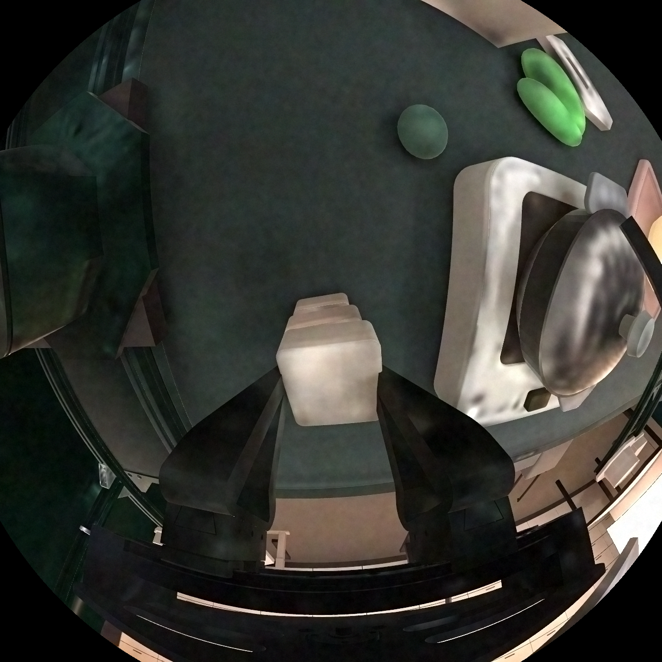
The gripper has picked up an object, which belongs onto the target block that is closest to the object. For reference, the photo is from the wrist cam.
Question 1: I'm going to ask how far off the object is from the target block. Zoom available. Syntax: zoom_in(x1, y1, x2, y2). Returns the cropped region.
zoom_in(230, 250, 390, 410)
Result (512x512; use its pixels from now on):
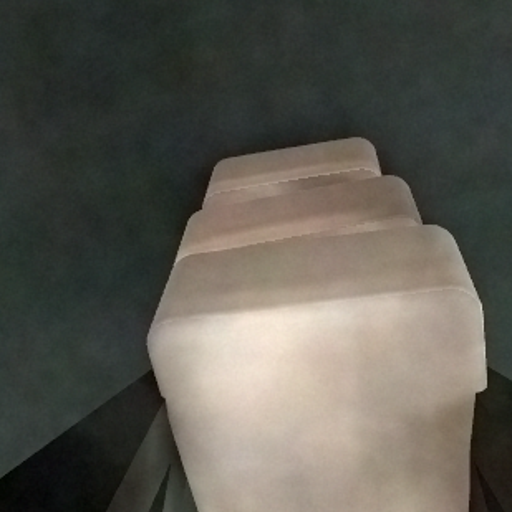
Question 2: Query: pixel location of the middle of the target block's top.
(309, 343)
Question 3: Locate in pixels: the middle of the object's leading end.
(329, 363)
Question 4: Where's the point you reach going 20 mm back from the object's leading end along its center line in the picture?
(332, 442)
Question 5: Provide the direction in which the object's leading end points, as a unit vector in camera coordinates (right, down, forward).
[-0.01, -0.39, 0.92]
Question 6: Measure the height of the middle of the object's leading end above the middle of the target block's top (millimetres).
15.2 mm
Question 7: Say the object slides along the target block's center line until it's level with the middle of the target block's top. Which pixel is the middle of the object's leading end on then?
(326, 314)
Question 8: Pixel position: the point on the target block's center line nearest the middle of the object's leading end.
(310, 394)
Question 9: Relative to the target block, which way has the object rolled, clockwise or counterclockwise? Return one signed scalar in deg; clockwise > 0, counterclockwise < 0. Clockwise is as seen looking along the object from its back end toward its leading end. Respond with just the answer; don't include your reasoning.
+1
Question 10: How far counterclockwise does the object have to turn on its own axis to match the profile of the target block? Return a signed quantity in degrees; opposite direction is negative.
+1
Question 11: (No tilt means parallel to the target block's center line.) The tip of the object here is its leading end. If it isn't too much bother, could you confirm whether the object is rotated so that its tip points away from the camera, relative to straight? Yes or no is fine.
Yes
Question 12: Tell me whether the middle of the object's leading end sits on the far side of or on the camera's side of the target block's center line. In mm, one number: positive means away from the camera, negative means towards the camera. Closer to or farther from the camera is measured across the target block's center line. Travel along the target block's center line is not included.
-5.4
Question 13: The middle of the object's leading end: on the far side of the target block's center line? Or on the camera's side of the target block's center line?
camera's side
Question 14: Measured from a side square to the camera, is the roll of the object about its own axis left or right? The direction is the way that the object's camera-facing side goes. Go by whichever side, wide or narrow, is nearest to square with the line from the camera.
left
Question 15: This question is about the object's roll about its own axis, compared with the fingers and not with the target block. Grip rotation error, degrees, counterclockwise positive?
+7°
